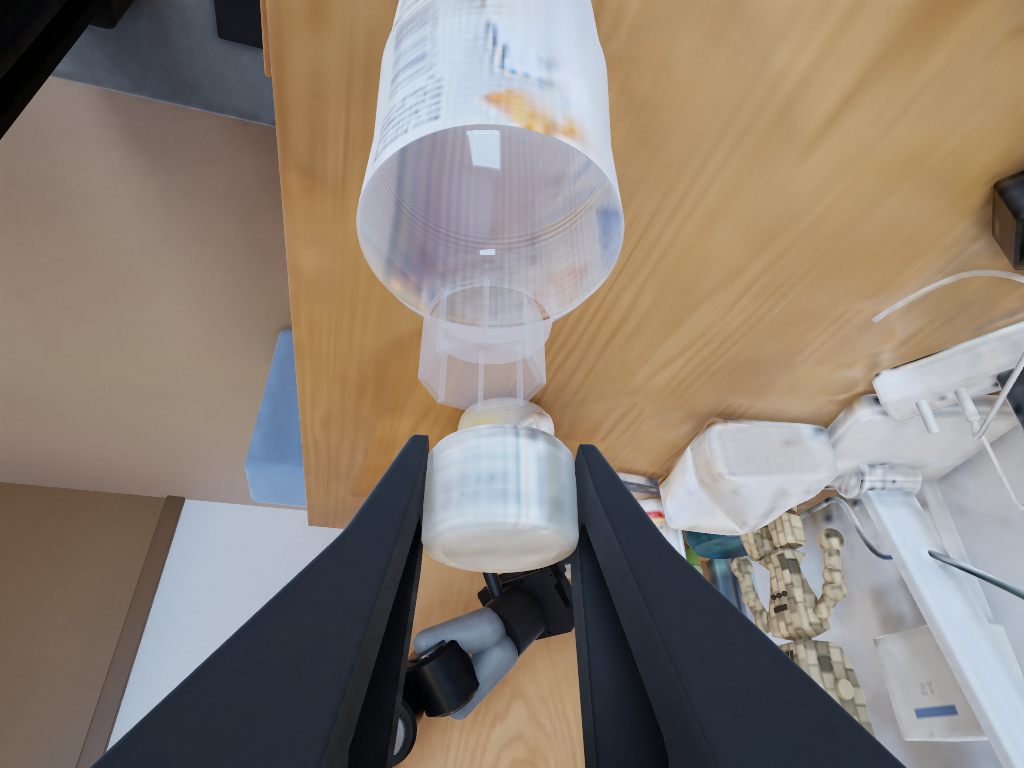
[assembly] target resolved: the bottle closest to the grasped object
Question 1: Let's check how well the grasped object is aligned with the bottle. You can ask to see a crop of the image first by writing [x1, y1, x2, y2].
[320, 250, 700, 630]
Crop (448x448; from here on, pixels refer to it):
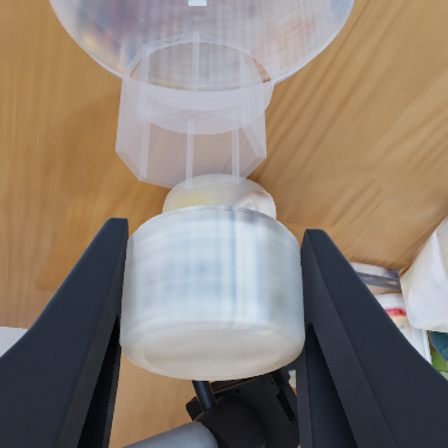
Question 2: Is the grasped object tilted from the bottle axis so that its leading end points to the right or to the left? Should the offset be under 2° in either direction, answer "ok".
ok
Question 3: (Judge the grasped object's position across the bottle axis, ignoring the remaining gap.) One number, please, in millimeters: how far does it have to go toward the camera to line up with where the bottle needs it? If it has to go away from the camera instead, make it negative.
+13.7 mm
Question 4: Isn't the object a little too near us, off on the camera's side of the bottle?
No
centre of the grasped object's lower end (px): x=212, y=243
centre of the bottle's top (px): x=191, y=154
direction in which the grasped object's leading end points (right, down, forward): [-0.02, -0.82, 0.57]
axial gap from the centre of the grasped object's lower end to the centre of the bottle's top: 8.8 mm
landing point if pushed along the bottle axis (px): x=212, y=198
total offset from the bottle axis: 14.2 mm
